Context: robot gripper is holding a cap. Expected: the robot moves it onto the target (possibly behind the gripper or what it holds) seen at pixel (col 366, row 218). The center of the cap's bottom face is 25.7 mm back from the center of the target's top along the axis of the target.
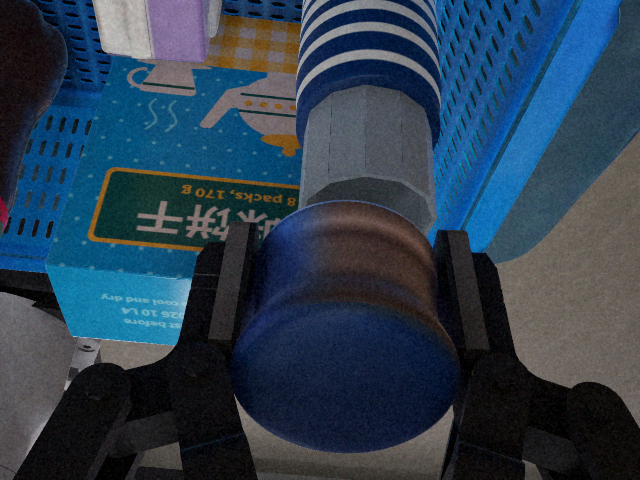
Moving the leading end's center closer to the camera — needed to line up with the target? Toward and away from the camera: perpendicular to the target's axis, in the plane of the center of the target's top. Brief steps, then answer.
Leading end at x=345, y=275, target at x=366, y=218
Gap along the axis ≈ 25.7 mm
Pushed straight on, it lands at x=348, y=197
Its miss has a component of 20.7 px closer to the camera
Scale that way ≈ 2.13 px/mm
Offset = 20.7 / 2.13 = 9.7 mm
So: no
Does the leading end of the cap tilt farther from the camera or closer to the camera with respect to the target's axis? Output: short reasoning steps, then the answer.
If it were straight, the cap would be seen about 58° from end-on
It's seen about 40° from end-on
Its rear end leans 58 - 40 = 18° closer to the camera, so its leading end points farther from the camera
So: farther
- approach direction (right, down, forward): [0.05, -0.82, 0.57]
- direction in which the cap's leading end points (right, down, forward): [0.04, -0.60, 0.80]
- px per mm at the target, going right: 3.4
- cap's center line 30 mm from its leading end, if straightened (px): x=342, y=384
